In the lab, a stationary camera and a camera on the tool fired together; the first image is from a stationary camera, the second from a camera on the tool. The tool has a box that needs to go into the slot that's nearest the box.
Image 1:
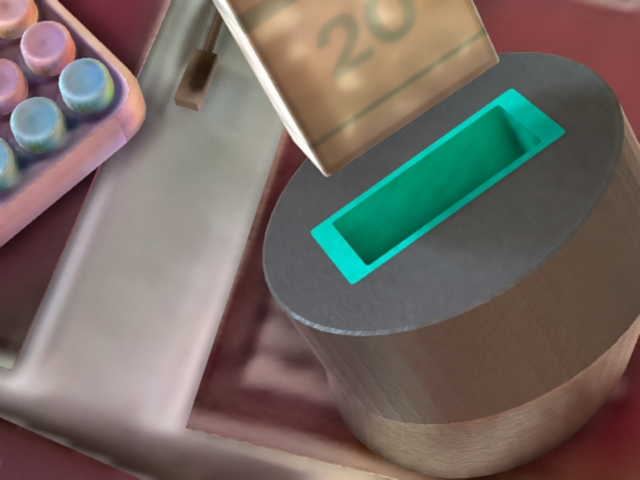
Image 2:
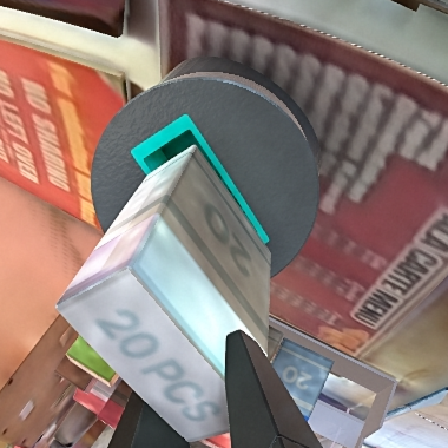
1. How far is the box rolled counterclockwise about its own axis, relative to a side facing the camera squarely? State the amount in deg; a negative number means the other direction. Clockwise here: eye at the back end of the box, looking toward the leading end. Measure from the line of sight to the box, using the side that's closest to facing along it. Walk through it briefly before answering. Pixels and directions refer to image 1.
Across its leading end, its midline runs from [309, 158] to [479, 44]
Square to the camera, that would run from [303, 148] to [487, 53]
So it's rolled about 11° counterclockwise
Answer: 11
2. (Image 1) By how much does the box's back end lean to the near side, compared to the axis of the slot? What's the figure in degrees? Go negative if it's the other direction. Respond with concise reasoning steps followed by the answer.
If it were straight, the box would be seen about 58° from end-on
It's seen about 56° from end-on
Its back end leans 58 - 56 = 2° to the near side, so its leading end points to the far side
Answer: 2
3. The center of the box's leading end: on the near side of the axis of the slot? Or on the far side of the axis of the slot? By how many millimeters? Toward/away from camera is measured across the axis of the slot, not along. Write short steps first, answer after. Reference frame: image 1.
Image 1: leading end at [394, 101], slot at [434, 183]
Image 2: leading end at [210, 215], slot at [201, 196]
Let g be the gap along the axis, d the offset away from image 1's camera, and s the offset to the right in image 1
s ≈ 2.0 mm
In image 1 it looks 23.9 mm out along the axis: 0.81 g + 0.58 d = 23.9
In image 2 it looks 5.6 mm out along the axis: 0.36 g - 0.67 d + 0.65 s = 5.6
Solving: g = 24.6 mm, d = 6.8 mm
Answer: 6.8 mm to the far side
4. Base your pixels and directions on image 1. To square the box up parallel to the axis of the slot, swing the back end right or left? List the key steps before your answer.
Leading end at [394, 101]
30 mm back along its center line: [349, 13]
If it were straight, that would be at [343, 14]
The difference has a component of 5.8 px right
At about 3.97 px/mm, that's 5.8 / 3.97 = 1.5 mm
Its back end leans asin(1.5 / 30) = 3° that way, so its leading end points left
Answer: left
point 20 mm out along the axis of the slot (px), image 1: [402, 129]
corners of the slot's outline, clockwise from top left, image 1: [331, 223], [498, 104], [542, 141], [367, 266]
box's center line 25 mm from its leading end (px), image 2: [201, 246]
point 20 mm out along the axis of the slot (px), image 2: [194, 212]
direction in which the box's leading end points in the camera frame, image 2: [0.21, -0.46, 0.86]
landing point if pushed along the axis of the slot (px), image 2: [216, 194]
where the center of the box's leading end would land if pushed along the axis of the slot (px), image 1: [433, 166]
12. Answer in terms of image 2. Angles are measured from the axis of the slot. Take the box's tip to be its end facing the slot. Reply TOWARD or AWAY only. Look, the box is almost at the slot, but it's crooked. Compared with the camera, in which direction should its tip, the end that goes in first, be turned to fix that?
AWAY
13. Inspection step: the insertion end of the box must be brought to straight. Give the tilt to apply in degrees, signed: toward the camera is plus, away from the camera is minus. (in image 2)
-3°
